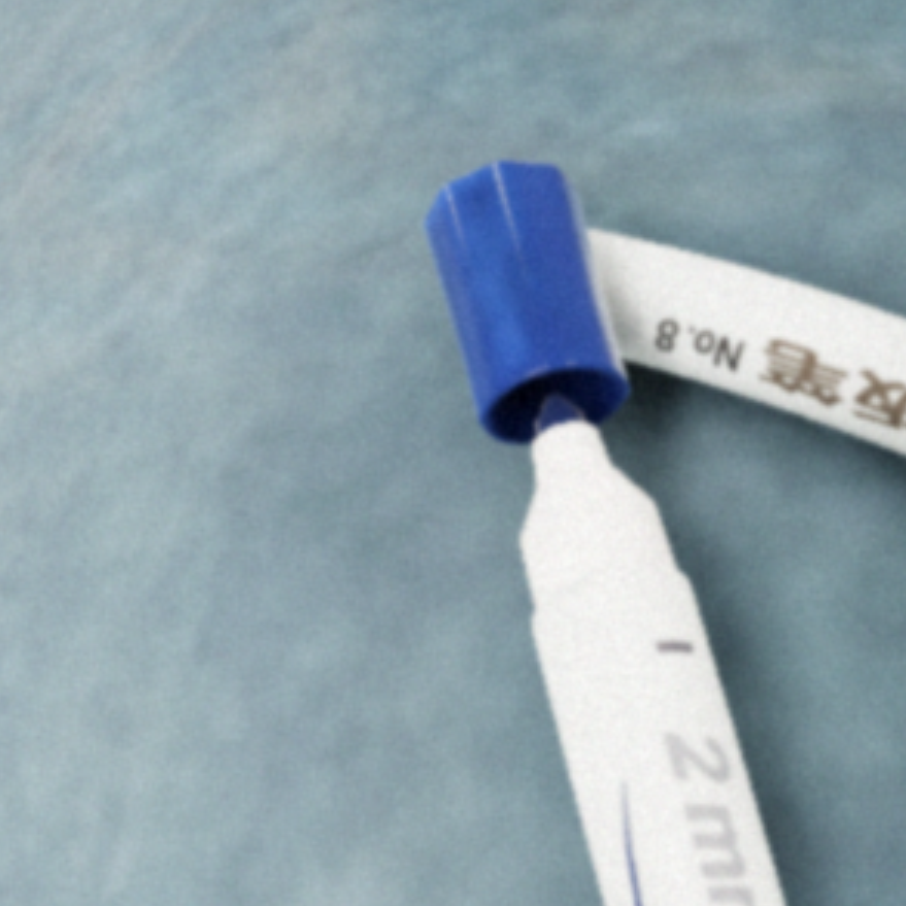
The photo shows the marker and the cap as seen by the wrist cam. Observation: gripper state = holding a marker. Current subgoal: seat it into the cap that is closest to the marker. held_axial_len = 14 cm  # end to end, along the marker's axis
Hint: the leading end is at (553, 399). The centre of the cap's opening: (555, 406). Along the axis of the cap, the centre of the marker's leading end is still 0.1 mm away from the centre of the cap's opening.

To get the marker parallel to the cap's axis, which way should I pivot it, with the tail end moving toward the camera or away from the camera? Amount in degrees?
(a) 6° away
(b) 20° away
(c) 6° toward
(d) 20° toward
a
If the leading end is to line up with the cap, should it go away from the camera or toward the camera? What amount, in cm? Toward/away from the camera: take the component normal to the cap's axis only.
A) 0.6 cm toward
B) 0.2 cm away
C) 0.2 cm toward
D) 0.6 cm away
B
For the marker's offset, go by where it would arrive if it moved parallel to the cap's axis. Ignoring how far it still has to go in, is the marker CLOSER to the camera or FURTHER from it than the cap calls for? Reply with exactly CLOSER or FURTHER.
CLOSER
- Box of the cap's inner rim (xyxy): [489, 369, 620, 441]
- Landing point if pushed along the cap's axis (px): (553, 398)
